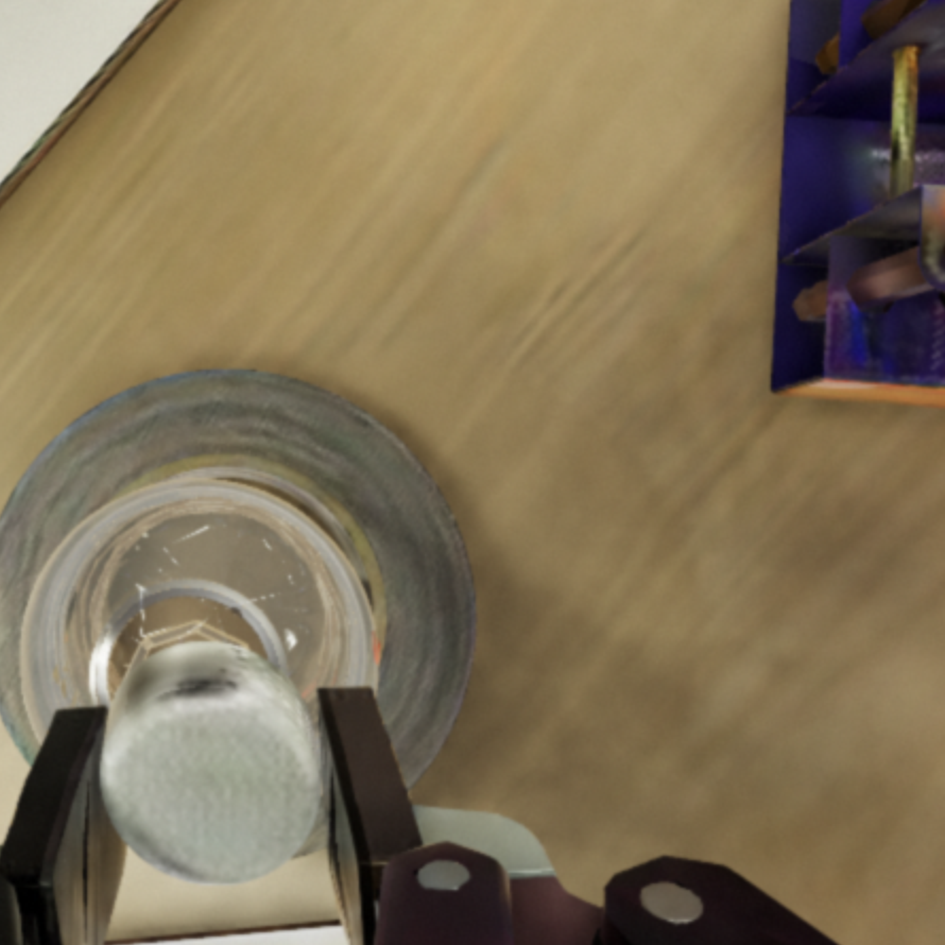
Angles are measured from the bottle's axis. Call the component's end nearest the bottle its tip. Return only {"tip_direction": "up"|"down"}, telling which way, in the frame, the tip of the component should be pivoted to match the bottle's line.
{"tip_direction": "down"}
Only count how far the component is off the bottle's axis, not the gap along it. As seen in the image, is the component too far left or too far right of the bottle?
Too far right
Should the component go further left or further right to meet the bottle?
left
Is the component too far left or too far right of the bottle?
right
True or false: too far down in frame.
True
